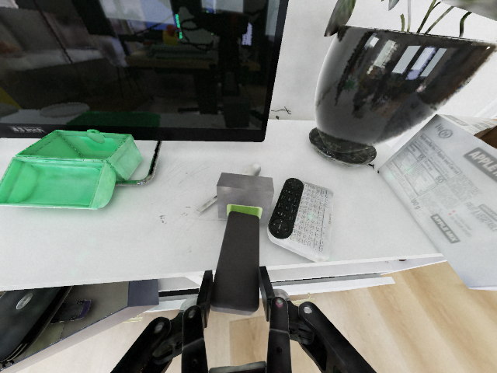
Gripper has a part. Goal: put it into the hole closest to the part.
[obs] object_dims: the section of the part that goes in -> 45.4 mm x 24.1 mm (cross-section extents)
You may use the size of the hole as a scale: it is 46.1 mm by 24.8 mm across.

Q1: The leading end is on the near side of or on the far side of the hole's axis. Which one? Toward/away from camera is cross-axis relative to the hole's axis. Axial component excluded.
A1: Far side
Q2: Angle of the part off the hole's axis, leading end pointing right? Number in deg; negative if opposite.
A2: 0
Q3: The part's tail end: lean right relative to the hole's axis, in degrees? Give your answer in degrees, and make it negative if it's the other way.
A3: 0
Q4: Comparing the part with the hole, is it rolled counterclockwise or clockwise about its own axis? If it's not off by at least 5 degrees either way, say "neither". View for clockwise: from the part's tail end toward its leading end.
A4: Clockwise
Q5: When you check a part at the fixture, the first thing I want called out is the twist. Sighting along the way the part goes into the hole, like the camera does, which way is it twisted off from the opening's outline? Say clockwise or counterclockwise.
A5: clockwise
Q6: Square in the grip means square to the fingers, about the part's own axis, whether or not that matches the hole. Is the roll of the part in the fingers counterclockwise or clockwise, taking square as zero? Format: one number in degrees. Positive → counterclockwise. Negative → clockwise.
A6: -11
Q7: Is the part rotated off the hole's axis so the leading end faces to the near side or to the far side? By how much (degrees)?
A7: 0 degrees
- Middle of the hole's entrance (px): [244, 212]
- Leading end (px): [243, 217]
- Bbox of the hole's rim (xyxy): [229, 204, 260, 219]
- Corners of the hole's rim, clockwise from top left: [229, 204], [260, 208], [258, 219], [229, 216]
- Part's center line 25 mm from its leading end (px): [241, 231]
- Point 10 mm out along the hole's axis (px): [243, 217]
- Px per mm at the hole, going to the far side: 0.5
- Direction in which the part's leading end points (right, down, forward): [0.06, -0.61, 0.79]
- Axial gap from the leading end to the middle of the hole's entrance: 5.9 mm
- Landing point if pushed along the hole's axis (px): [243, 214]
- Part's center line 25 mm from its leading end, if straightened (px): [241, 231]
